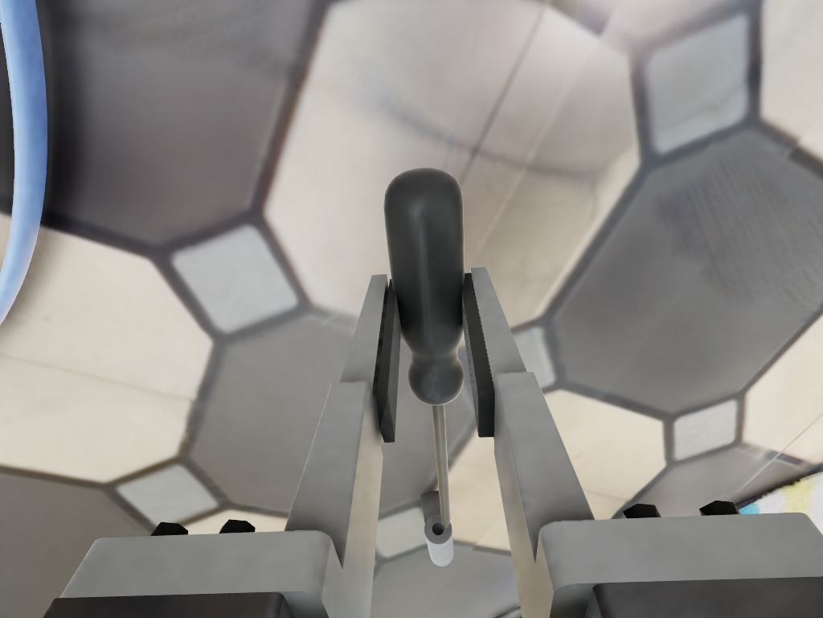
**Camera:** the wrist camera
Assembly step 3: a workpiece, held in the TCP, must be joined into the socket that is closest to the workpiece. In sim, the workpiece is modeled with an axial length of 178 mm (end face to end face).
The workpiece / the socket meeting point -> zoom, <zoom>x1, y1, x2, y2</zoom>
<zoom>400, 470, 500, 570</zoom>
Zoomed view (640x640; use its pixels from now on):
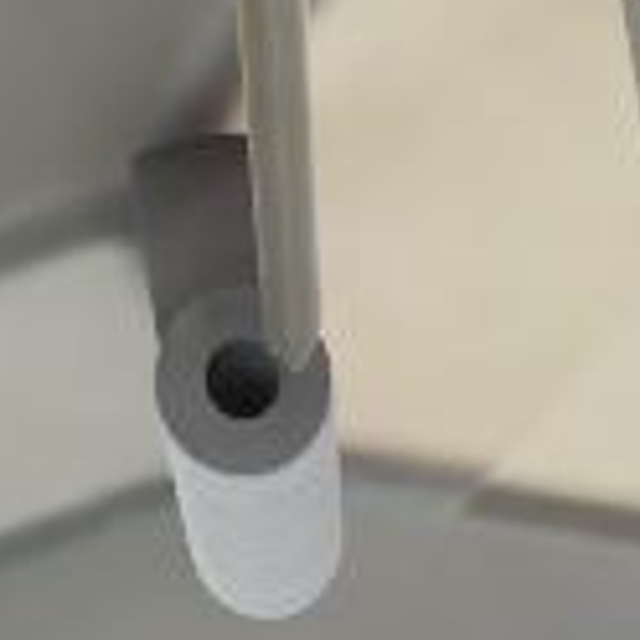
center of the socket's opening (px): (242, 378)
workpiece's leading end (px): (297, 364)
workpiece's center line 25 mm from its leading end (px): (286, 211)
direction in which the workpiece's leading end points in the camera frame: [0.08, 0.74, 0.66]
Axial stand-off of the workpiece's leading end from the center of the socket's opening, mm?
Hard to tell when looking along the axis: roughly 0 to 10 mm. A look from the side would settle it.
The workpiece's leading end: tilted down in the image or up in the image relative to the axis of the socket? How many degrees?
7° down
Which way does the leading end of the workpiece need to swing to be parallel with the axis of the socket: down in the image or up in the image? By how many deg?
7° up
